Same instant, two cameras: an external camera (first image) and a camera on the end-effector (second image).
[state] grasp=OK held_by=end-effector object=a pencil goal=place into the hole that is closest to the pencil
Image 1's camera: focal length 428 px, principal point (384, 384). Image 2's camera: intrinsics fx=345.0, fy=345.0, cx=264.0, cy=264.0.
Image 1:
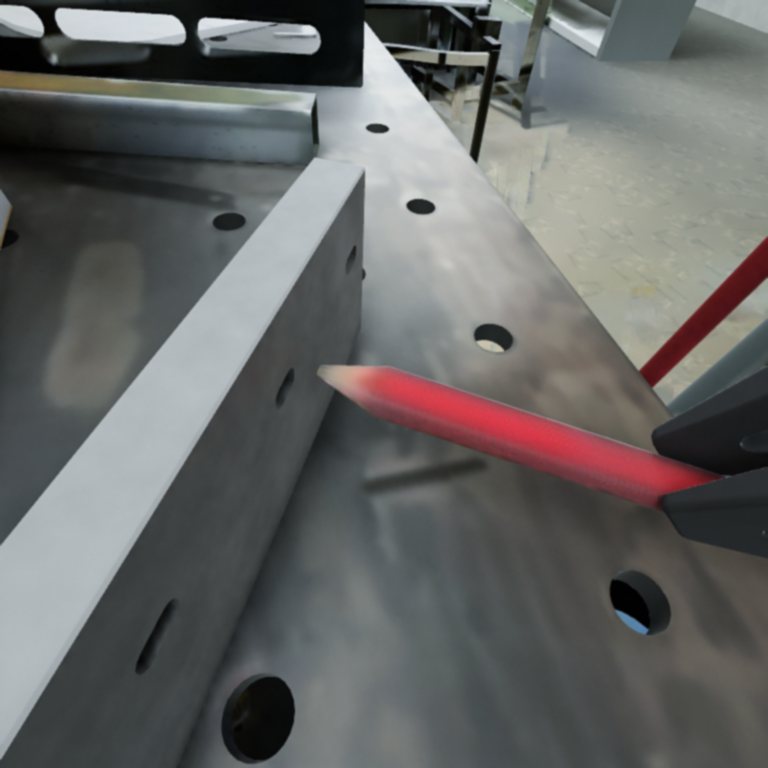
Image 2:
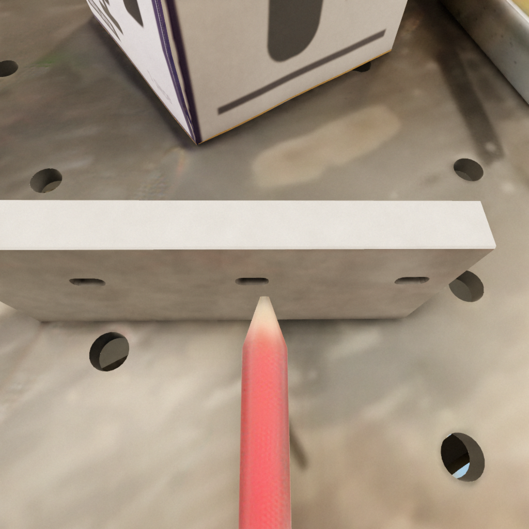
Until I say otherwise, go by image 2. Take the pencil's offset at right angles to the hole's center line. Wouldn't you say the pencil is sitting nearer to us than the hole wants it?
Yes

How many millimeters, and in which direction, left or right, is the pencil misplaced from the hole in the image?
4 mm, right

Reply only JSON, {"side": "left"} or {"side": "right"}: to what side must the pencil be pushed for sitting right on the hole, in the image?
{"side": "left"}

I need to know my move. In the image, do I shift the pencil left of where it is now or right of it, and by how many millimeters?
Left of it, 4 mm

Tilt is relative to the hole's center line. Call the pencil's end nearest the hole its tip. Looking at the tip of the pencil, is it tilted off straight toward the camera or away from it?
Toward
